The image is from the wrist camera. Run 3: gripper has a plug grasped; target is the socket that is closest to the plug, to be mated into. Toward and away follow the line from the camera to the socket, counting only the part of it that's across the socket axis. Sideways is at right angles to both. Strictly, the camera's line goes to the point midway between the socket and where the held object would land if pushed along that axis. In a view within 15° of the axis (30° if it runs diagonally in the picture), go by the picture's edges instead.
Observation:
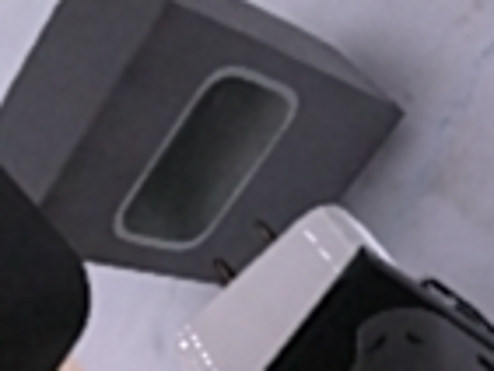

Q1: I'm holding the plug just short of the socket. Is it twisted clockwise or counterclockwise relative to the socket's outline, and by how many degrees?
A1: Clockwise, 15 degrees.
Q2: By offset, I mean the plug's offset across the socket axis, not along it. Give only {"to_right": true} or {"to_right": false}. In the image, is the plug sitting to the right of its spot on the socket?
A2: {"to_right": false}
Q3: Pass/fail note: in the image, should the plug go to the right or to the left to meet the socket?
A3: To the right
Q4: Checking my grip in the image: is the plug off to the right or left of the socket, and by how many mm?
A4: Left, 4.7 mm
